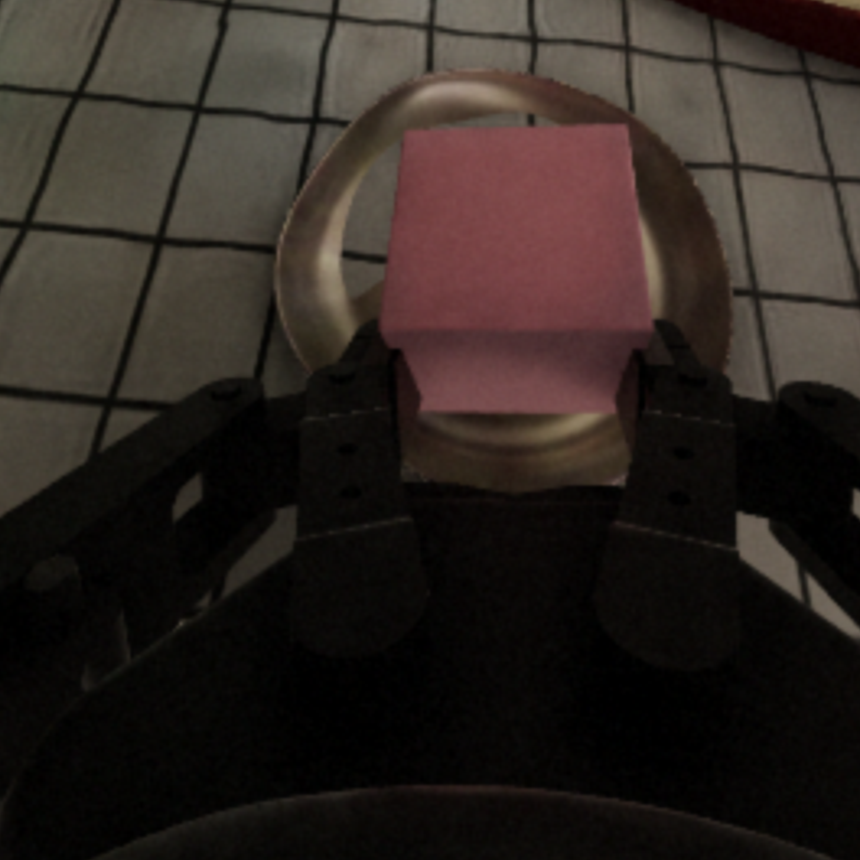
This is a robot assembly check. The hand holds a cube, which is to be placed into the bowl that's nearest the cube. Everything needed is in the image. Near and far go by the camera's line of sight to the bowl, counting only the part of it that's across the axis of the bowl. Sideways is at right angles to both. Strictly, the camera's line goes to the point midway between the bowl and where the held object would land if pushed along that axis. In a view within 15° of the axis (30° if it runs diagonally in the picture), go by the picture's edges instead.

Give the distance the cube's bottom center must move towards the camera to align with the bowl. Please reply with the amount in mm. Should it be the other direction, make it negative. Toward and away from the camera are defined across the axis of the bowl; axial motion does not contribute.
-23.1
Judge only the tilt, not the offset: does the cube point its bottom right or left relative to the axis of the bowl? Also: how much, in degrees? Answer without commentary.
Right, 13.9 degrees
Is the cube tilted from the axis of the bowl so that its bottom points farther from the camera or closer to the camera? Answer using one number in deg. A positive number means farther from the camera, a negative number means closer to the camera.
-1.7
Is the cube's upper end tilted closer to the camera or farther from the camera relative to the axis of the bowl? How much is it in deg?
Farther, 1.7 degrees
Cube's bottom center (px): (516, 319)
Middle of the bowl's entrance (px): (509, 250)
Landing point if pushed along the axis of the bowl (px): (507, 333)
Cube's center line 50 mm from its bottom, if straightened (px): (565, 245)
